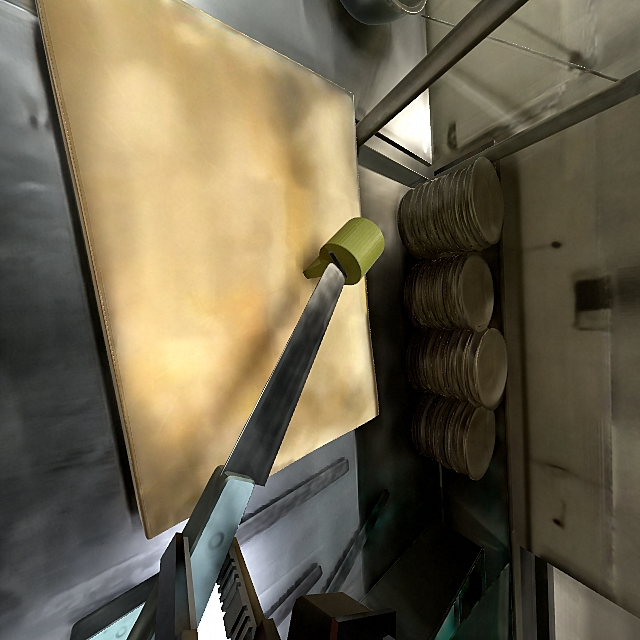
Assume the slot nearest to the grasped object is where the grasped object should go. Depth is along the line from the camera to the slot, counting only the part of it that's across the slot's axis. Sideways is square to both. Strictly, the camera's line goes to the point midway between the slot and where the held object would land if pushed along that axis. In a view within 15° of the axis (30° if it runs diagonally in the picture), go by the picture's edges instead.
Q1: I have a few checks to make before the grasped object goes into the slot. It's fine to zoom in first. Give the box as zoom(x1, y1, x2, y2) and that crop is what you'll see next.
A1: zoom(230, 200, 370, 340)
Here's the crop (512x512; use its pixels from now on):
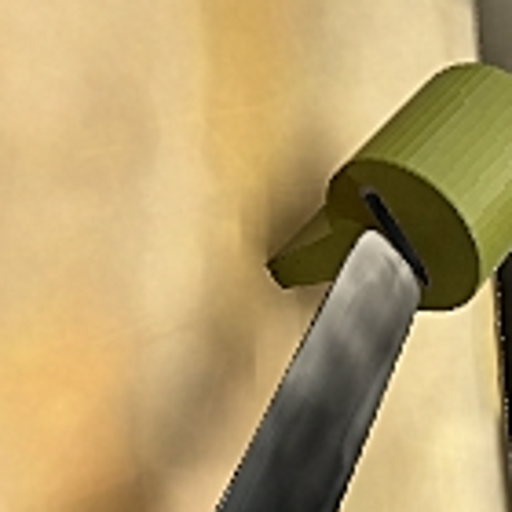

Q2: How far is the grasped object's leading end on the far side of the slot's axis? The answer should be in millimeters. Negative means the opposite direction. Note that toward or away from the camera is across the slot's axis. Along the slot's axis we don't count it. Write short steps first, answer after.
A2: Leading end at (396, 253), slot at (399, 241)
Gap along the axis ≈ 9.9 mm
Pushed straight in, it lands at (417, 229)
Its miss has a component of 20.9 px to the near side
Scale that way ≈ 2.52 px/mm
Offset = 20.9 / 2.52 = 8.3 mm
Final answer: -8.3

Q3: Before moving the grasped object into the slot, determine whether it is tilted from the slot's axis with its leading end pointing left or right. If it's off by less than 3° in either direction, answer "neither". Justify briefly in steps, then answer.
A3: Leading end at (396, 253)
50 mm back along its center line: (322, 419)
If it were straight, that would be at (274, 390)
The difference has a component of 54.5 px right
At about 4.52 px/mm, that's 54.5 / 4.52 = 12.1 mm
Its rear end leans asin(12.1 / 50) = 14° that way, so its leading end points left
Final answer: left

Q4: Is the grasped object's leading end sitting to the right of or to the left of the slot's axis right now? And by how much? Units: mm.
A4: 1.4 mm right

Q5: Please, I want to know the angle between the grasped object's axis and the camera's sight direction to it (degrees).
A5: 51
